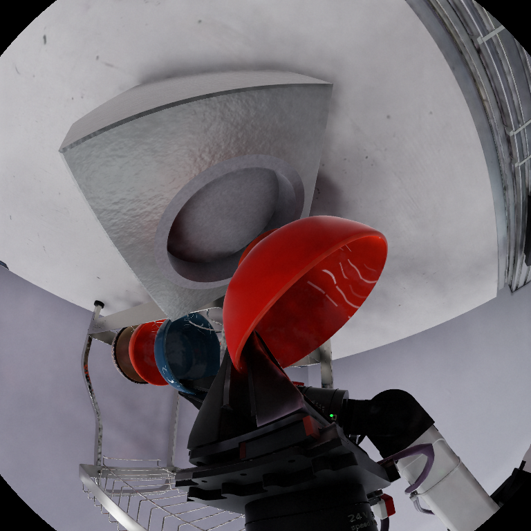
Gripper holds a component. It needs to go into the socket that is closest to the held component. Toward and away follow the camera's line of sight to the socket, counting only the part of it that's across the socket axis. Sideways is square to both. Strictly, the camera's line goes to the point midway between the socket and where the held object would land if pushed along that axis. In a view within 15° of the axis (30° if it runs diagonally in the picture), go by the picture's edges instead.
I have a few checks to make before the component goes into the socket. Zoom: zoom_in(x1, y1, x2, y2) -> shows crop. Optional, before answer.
zoom_in(100, 110, 380, 390)
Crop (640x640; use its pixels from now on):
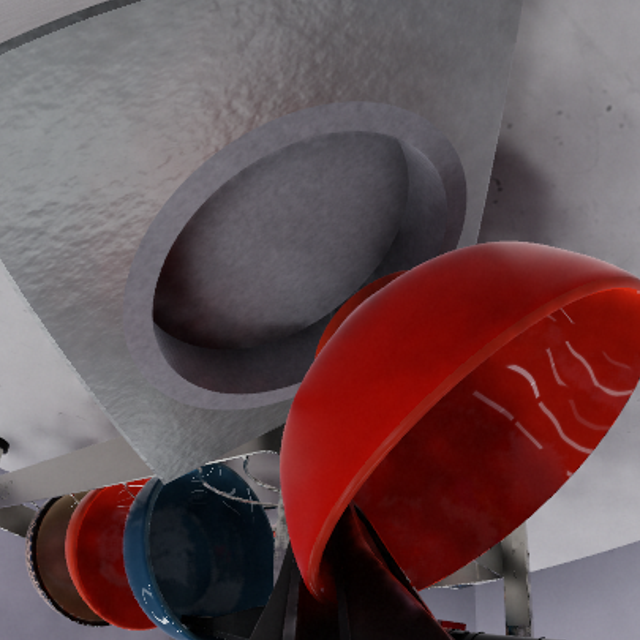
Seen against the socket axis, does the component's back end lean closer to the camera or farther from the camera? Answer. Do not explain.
Closer
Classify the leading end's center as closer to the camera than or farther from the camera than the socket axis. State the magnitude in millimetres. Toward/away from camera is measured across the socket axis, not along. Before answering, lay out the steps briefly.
Leading end at (384, 338), socket at (313, 281)
Gap along the axis ≈ 7.7 mm
Pushed straight in, it lands at (371, 321)
Its miss has a component of 65.8 px farther from the camera
Scale that way ≈ 1.98 px/mm
Offset = 65.8 / 1.98 = 33.2 mm
So: Farther, 33.2 mm
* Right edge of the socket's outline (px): (443, 185)
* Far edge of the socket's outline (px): (366, 345)
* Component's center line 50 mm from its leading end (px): (490, 451)
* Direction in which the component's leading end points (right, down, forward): [-0.54, -0.60, 0.59]
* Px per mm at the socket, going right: 3.8
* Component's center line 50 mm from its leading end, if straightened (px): (484, 466)
